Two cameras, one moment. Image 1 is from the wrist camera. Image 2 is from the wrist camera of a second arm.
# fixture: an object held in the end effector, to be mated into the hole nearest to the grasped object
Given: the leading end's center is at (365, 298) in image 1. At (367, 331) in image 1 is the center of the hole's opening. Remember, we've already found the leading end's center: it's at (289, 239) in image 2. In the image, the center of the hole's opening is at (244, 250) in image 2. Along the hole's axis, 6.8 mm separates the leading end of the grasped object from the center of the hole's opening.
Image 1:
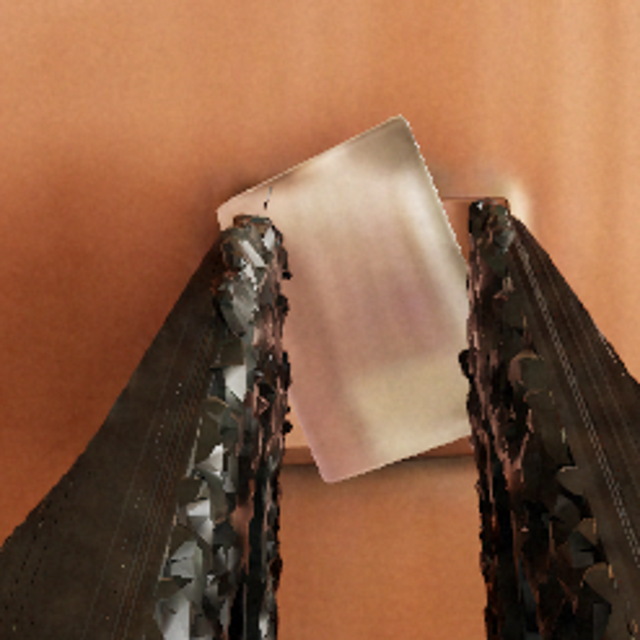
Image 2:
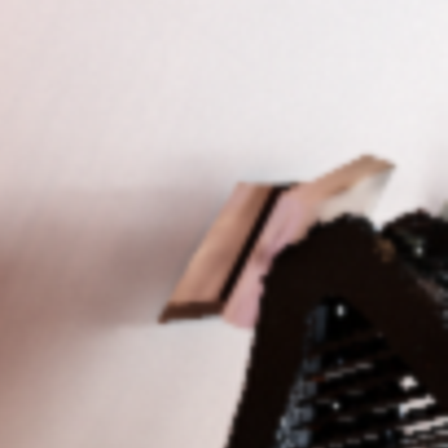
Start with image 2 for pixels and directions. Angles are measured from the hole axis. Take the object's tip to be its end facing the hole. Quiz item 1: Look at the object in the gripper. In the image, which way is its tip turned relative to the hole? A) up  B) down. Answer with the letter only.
A
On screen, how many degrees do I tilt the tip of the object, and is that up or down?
7.4°, down
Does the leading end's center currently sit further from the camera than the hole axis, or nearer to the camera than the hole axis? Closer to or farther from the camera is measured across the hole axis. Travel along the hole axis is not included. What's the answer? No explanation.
Nearer
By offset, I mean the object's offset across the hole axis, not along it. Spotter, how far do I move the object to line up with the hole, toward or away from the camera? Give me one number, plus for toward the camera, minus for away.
-0.9 mm
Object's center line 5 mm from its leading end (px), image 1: (364, 309)
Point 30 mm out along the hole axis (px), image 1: (371, 378)
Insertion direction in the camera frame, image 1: [-0.01, 0.06, 1.00]
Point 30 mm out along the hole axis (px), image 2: (406, 293)
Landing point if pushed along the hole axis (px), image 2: (254, 230)
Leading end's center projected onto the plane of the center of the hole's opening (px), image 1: (364, 293)
